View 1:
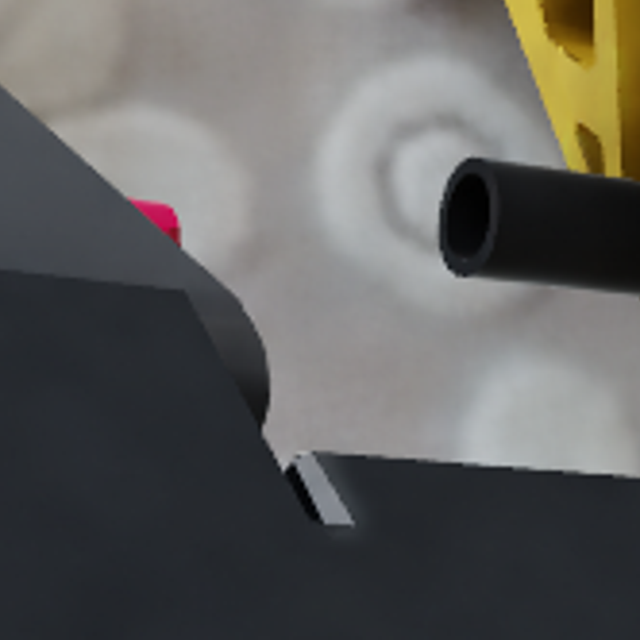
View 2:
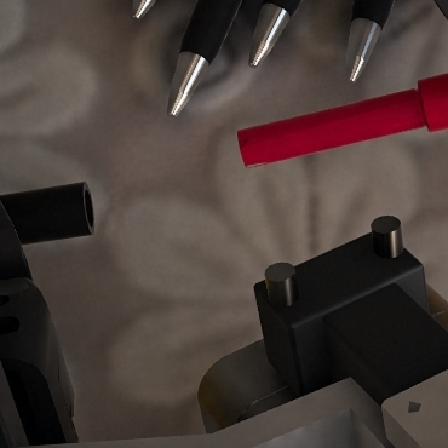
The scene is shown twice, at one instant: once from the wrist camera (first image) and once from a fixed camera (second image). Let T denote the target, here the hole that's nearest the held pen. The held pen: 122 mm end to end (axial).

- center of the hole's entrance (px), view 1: (467, 216)
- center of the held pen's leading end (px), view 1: (156, 250)
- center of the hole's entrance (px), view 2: (89, 208)
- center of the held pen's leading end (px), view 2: (242, 149)
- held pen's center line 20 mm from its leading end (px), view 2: (345, 125)
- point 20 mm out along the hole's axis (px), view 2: (193, 192)
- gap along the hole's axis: 30.4 mm
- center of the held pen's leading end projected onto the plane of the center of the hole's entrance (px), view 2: (84, 173)
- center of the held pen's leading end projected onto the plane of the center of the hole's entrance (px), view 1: (480, 287)
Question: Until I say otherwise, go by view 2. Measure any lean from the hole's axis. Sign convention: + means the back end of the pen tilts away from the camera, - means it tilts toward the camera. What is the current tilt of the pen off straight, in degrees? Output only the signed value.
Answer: -7
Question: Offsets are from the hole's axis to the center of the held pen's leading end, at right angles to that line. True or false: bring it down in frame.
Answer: True
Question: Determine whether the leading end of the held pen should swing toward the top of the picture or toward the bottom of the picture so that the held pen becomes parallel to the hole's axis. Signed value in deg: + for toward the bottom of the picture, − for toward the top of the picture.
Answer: -4
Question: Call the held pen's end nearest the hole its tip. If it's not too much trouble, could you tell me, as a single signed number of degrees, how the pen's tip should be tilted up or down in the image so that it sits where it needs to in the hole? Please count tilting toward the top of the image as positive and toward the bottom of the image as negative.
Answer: +4°
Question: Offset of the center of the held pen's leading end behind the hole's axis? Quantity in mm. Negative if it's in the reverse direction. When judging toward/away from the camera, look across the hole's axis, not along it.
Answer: 0.7
